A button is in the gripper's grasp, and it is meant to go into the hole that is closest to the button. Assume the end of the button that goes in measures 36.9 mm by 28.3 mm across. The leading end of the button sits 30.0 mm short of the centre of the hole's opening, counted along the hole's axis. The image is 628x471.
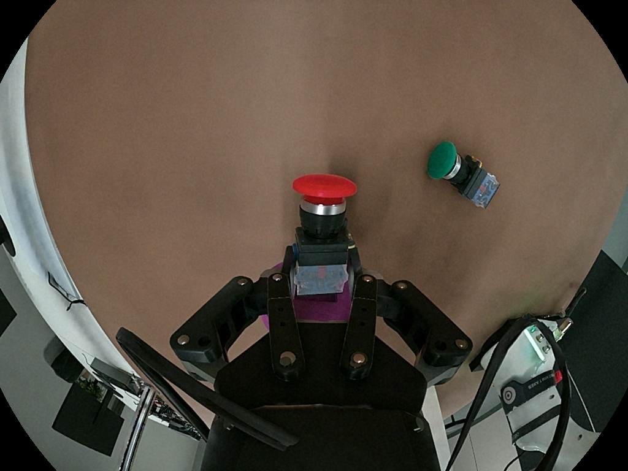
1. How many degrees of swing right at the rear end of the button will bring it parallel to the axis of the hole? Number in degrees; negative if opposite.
0

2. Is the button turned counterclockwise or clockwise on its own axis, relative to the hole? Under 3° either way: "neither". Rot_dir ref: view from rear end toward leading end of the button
Counterclockwise

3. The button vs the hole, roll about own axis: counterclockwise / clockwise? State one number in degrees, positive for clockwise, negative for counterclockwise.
-11

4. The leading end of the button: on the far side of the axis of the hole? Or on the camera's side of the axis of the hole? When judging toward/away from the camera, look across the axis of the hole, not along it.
Camera's side

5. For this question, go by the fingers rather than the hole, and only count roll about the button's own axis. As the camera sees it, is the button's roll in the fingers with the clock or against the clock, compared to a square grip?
against the clock

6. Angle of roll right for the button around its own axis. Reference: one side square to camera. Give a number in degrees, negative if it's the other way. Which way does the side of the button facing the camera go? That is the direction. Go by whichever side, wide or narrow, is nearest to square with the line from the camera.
13

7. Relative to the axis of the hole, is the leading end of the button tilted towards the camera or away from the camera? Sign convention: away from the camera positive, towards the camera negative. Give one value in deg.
-4

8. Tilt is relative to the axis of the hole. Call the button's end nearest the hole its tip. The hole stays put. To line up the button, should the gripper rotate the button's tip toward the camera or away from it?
Rotate the tip 4° away from the camera.

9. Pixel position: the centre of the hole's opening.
[315, 289]

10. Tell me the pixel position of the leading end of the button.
[316, 284]

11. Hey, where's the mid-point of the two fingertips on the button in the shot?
[320, 256]

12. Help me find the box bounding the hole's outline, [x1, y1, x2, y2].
[292, 276, 337, 302]

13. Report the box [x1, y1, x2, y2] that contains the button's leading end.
[293, 272, 342, 297]

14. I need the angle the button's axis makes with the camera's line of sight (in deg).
52

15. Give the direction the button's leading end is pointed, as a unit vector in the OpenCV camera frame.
[-0.06, 0.89, 0.44]

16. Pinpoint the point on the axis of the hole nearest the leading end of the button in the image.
[318, 263]

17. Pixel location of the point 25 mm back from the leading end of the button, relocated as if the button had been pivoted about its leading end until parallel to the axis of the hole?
[319, 257]

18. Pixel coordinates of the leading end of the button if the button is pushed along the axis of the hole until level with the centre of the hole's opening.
[314, 310]
